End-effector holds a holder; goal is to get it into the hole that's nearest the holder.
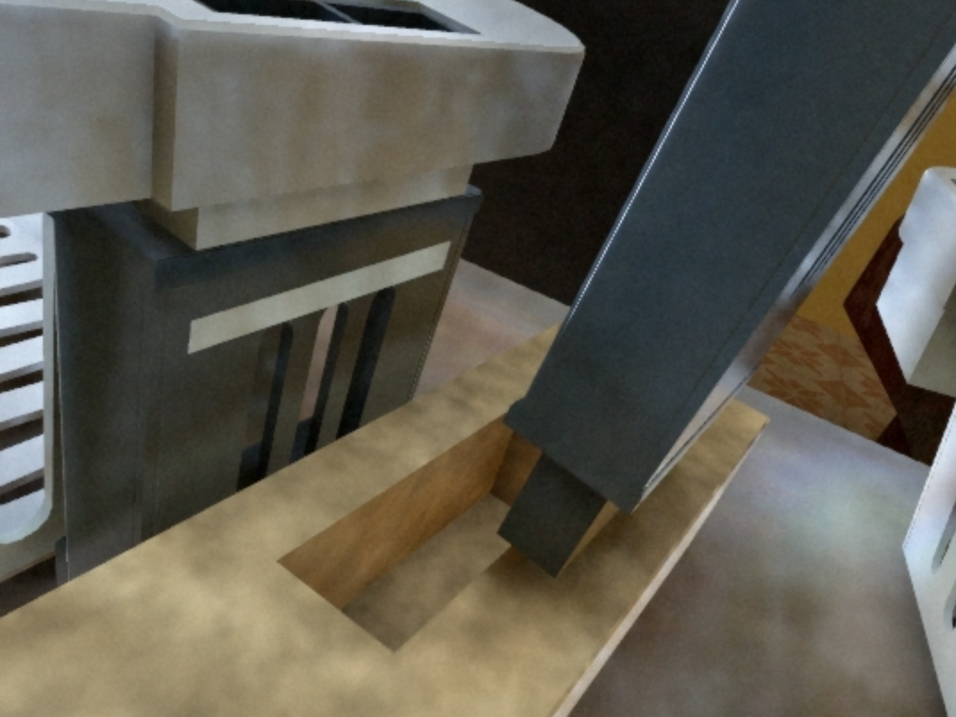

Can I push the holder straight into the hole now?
Not yet. Swing the holder's tail end 6 degrees left and 3 degrees towards the camera, pivoting on its bottom. Move the holder 14 mm left and 8 mm towards the camera. Then push it straight in.

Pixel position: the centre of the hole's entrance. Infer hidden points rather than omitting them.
[475, 497]

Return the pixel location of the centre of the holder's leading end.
[587, 496]

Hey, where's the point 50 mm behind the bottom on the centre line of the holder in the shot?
[815, 144]

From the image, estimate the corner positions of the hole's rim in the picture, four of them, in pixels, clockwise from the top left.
[275, 561], [525, 399], [612, 453], [394, 653]

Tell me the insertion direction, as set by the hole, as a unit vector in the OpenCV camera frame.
[-0.29, 0.73, 0.62]

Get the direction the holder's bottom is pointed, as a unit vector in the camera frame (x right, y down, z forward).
[-0.39, 0.72, 0.58]

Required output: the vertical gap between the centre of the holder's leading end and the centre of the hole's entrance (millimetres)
2 mm

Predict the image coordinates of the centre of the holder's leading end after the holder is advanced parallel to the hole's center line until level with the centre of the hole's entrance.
[582, 507]

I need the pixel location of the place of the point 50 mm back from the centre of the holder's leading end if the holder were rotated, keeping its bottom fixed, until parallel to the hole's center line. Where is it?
[772, 127]

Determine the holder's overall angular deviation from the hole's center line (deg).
6 degrees
